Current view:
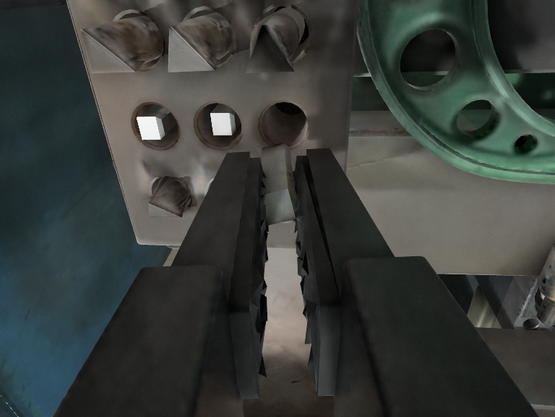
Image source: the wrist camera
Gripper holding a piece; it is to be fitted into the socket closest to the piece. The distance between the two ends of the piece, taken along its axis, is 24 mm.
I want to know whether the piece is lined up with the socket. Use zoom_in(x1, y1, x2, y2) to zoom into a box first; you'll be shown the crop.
zoom_in(220, 90, 390, 260)
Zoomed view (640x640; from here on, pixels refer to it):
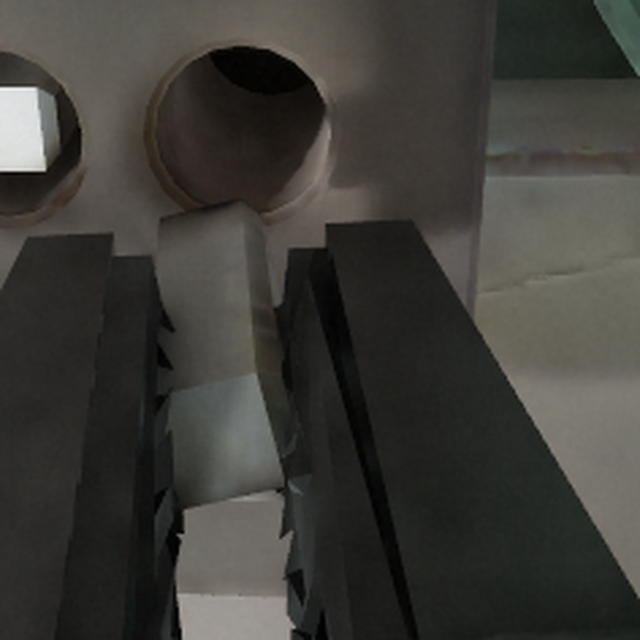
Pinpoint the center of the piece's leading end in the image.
(220, 252)
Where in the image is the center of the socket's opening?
(241, 136)
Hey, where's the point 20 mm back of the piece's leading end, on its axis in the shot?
(226, 404)
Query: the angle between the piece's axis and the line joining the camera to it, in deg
21 degrees
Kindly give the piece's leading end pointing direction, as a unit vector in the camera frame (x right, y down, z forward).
[-0.01, -0.48, 0.87]
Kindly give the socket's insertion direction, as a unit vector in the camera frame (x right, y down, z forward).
[0.10, -0.52, 0.85]
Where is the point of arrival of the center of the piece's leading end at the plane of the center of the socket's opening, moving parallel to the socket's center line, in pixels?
(238, 177)
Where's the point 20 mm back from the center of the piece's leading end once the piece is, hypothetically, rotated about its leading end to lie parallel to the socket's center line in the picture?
(179, 420)
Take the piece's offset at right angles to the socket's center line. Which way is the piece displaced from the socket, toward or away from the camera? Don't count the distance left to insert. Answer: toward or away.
away
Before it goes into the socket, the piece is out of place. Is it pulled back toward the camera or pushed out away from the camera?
Pushed out
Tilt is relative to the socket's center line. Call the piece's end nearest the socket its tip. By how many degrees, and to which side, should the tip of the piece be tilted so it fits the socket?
6° to the right
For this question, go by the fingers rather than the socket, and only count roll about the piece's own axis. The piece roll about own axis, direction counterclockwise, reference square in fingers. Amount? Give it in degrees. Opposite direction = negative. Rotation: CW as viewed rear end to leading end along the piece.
12
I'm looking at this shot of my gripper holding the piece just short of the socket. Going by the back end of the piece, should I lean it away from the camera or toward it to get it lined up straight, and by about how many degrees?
Away from the camera, 4°
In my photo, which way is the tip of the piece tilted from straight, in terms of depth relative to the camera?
Away from the camera
